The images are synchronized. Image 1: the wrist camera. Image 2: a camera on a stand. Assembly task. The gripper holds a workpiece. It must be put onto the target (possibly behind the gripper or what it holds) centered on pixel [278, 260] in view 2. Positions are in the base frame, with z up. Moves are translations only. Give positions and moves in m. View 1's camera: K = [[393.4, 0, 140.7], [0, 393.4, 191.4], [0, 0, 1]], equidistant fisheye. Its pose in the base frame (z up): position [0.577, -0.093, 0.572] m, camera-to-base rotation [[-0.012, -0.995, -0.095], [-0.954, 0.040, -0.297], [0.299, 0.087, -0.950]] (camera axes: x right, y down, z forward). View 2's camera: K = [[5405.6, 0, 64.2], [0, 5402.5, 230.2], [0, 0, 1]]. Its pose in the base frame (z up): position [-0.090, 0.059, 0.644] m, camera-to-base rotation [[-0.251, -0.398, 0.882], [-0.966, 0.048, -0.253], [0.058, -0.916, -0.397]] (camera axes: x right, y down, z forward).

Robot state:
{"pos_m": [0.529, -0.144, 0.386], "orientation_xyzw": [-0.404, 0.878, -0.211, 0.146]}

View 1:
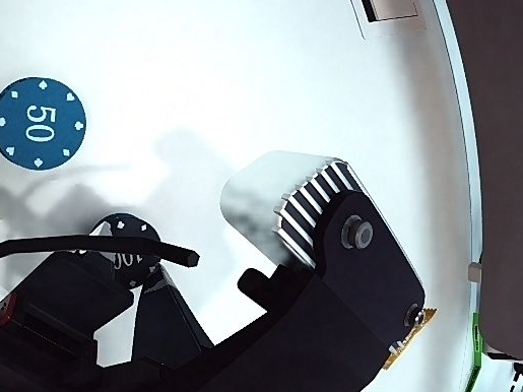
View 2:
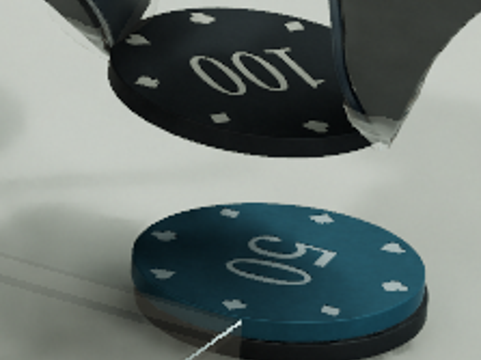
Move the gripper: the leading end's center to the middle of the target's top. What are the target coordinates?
[0.526, -0.148, 0.363]
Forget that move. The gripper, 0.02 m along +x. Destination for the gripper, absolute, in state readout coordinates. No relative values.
[0.549, -0.144, 0.386]
